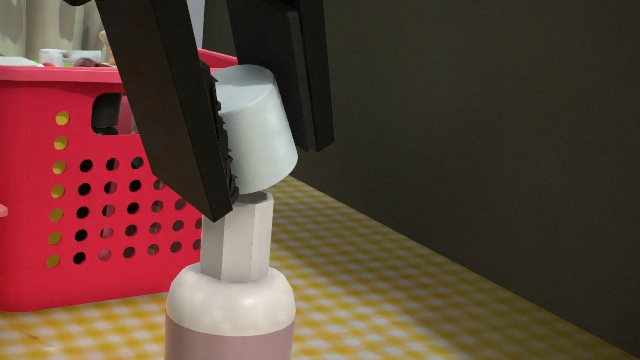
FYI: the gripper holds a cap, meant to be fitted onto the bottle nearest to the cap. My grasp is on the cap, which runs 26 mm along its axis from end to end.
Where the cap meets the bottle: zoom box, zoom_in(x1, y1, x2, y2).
zoom_in(140, 0, 350, 210)
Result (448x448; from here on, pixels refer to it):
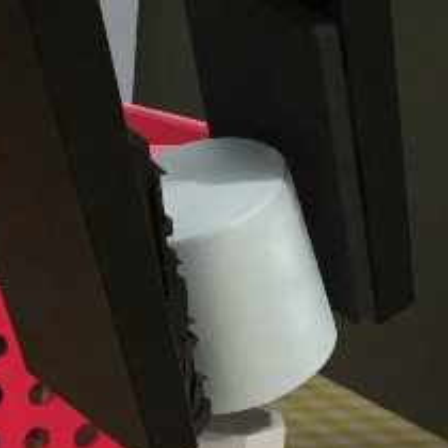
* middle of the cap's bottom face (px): (241,357)
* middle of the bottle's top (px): (210,415)
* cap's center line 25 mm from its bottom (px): (187,193)
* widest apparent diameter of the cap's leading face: 197 px
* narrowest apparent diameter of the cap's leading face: 103 px
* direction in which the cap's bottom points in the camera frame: [0.23, 0.80, 0.55]
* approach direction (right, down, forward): [-0.09, 0.97, 0.22]
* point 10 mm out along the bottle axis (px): (216,341)
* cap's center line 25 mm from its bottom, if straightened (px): (255,166)
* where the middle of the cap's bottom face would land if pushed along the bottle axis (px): (236,419)
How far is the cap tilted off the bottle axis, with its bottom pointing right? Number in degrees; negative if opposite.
19
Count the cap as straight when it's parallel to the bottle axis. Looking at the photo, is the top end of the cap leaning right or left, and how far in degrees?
Left, 19°
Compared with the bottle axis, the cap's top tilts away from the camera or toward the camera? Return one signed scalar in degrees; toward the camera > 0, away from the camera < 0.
21
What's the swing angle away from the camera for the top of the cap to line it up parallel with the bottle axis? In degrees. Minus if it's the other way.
21
